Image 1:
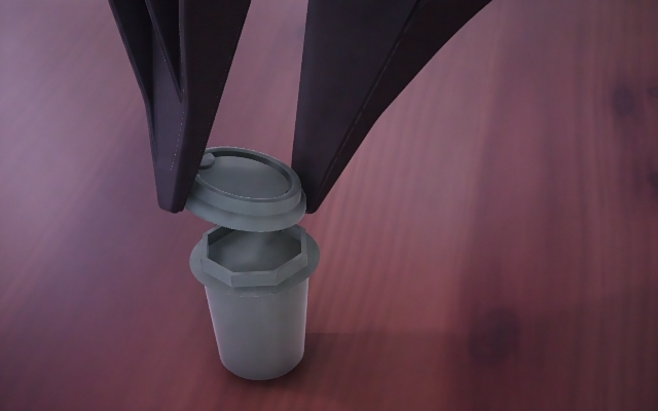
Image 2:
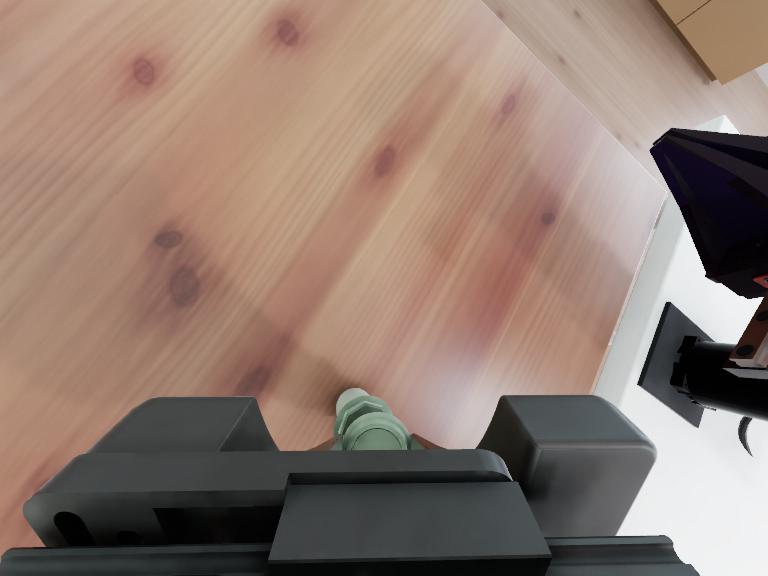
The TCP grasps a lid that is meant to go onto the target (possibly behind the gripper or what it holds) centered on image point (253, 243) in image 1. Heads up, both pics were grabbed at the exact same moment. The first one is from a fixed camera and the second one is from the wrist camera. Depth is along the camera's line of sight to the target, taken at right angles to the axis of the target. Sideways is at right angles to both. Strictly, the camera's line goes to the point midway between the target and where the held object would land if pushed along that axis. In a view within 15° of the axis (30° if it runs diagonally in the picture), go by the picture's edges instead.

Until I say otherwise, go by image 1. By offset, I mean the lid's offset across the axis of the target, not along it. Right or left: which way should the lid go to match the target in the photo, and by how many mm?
Right, 3 mm

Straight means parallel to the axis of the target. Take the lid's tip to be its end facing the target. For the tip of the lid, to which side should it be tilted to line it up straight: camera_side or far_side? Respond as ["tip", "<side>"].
["tip", "far_side"]

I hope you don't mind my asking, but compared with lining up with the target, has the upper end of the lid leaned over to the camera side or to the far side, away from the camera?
Far side

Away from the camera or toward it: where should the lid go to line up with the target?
Toward it

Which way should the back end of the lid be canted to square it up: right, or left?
It should be canted left.
